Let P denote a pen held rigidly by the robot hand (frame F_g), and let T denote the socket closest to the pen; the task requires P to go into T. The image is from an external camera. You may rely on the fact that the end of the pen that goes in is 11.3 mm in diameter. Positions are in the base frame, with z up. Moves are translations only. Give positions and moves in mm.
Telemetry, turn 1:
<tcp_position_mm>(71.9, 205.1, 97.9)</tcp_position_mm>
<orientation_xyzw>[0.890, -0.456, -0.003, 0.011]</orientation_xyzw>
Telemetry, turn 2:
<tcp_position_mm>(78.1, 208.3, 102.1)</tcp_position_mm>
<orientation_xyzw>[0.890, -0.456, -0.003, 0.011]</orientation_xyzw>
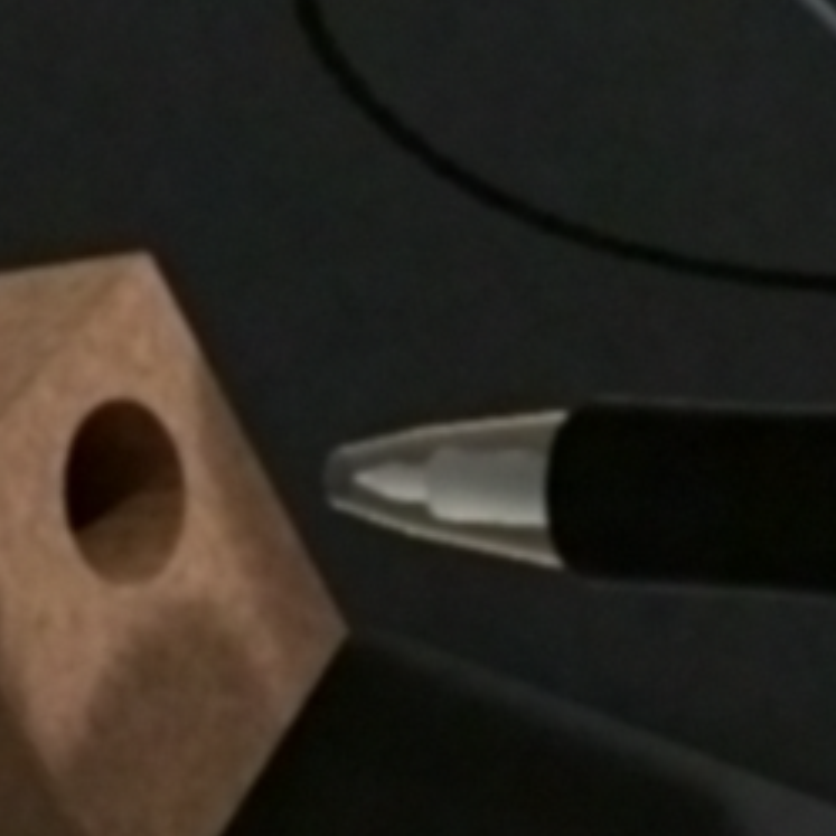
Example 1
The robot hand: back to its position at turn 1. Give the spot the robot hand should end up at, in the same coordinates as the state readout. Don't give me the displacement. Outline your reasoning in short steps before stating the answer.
Now at (78.1, 208.3, 102.1)
Move by (-6.2, -3.2, -4.2)
x: 78.1 - 6.2 = 71.9
y: 208.3 - 3.2 = 205.1
z: 102.1 - 4.2 = 97.9
So: (71.9, 205.1, 97.9)

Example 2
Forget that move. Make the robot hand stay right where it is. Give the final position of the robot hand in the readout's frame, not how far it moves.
(78.1, 208.3, 102.1)

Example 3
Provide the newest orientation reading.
[0.890, -0.456, -0.003, 0.011]
